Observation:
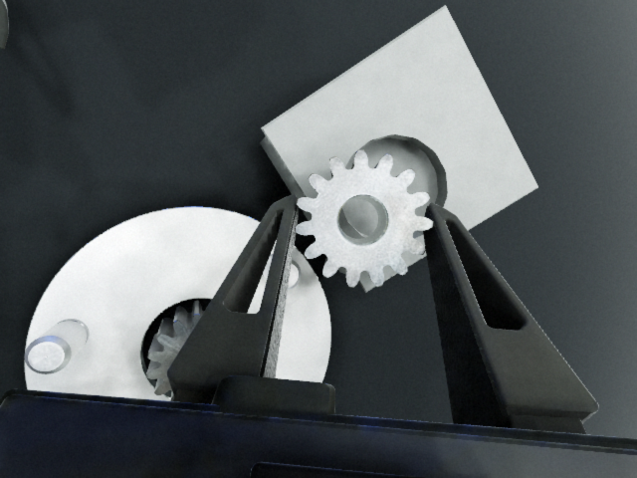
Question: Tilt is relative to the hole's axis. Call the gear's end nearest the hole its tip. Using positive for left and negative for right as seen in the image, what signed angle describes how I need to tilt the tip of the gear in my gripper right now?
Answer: 4.5°
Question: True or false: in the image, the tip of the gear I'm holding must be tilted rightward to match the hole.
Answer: False
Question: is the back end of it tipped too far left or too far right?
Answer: left
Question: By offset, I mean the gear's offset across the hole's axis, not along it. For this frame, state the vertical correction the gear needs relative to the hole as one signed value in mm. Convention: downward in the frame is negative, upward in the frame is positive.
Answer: +10 mm
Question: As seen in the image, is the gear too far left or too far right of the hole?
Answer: Too far left
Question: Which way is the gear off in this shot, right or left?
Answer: It's off to the left.
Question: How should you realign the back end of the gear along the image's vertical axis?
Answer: Tilt it down
